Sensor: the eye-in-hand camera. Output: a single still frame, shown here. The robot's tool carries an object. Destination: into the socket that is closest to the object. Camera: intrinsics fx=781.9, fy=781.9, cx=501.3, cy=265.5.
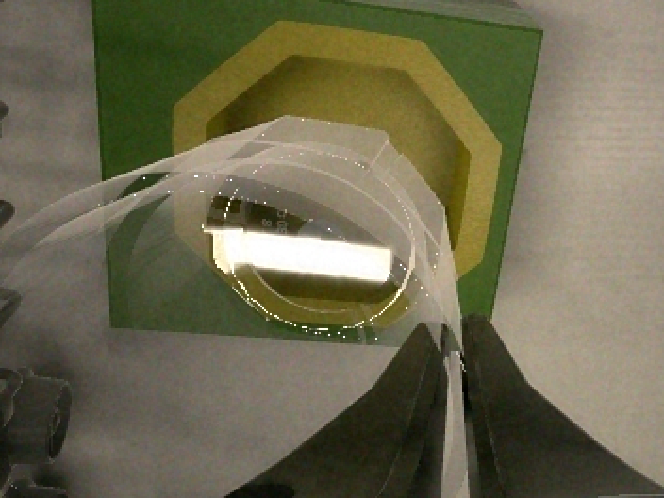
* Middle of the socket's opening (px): (339, 189)
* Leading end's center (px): (326, 234)
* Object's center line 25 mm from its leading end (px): (305, 269)
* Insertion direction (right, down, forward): [-0.13, -0.45, 0.89]
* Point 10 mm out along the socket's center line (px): (337, 203)
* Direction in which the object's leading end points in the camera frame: [-0.01, -0.38, 0.93]
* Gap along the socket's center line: 5.8 mm
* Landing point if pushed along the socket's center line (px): (327, 225)
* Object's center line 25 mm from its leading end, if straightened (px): (319, 276)
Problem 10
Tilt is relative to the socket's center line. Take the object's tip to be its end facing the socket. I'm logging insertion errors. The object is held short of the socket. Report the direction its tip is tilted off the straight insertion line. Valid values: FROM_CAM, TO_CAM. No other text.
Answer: FROM_CAM
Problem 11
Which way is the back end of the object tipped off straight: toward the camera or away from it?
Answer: The back end is tipped toward the camera.
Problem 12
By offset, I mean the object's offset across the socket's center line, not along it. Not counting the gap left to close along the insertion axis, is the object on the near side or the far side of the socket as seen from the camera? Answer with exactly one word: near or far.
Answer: far
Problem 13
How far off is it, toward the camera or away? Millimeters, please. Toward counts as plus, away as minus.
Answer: -11.2 mm
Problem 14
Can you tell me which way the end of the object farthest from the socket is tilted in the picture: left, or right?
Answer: Left
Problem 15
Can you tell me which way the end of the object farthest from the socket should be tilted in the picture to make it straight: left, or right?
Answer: Right
